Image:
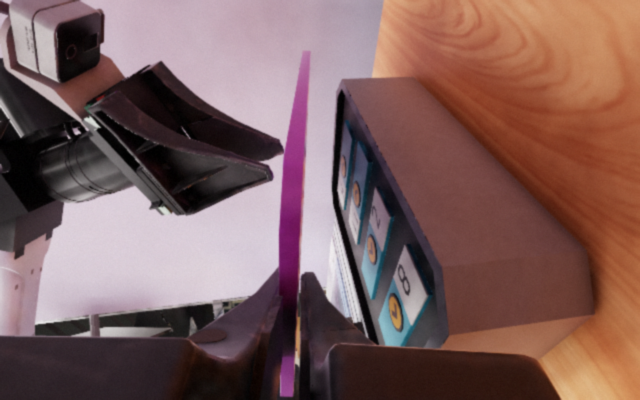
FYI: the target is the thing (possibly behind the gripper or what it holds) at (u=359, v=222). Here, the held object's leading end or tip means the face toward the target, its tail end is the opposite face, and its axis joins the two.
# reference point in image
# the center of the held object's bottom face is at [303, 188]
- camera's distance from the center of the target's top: 21.1 cm
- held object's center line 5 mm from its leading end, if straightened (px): [296, 188]
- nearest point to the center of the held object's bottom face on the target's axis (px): [306, 227]
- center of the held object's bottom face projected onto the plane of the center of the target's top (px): [359, 183]
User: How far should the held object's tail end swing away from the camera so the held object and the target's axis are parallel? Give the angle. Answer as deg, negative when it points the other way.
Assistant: -4
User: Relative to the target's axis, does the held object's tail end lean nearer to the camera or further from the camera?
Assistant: further
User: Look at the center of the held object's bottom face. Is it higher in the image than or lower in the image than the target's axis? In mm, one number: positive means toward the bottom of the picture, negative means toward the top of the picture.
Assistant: -25.5
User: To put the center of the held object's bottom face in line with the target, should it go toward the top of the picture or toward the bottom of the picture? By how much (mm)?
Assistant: down, 25.5 mm
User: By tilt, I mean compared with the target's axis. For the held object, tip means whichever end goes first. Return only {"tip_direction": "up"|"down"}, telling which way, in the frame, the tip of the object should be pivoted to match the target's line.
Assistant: {"tip_direction": "up"}
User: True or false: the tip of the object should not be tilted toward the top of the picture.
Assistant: False
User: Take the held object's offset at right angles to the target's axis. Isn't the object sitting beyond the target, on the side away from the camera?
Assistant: No
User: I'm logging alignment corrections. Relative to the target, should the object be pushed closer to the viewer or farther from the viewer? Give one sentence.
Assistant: It should be pushed farther from the viewer.
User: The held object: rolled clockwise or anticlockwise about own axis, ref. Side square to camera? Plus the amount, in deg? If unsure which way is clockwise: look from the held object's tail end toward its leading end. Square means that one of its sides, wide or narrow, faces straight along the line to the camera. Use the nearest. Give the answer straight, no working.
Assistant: clockwise, 33 degrees
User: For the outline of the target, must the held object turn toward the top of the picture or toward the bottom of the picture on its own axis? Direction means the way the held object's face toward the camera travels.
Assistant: down
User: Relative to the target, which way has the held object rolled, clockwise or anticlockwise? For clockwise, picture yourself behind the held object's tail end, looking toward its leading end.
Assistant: anticlockwise
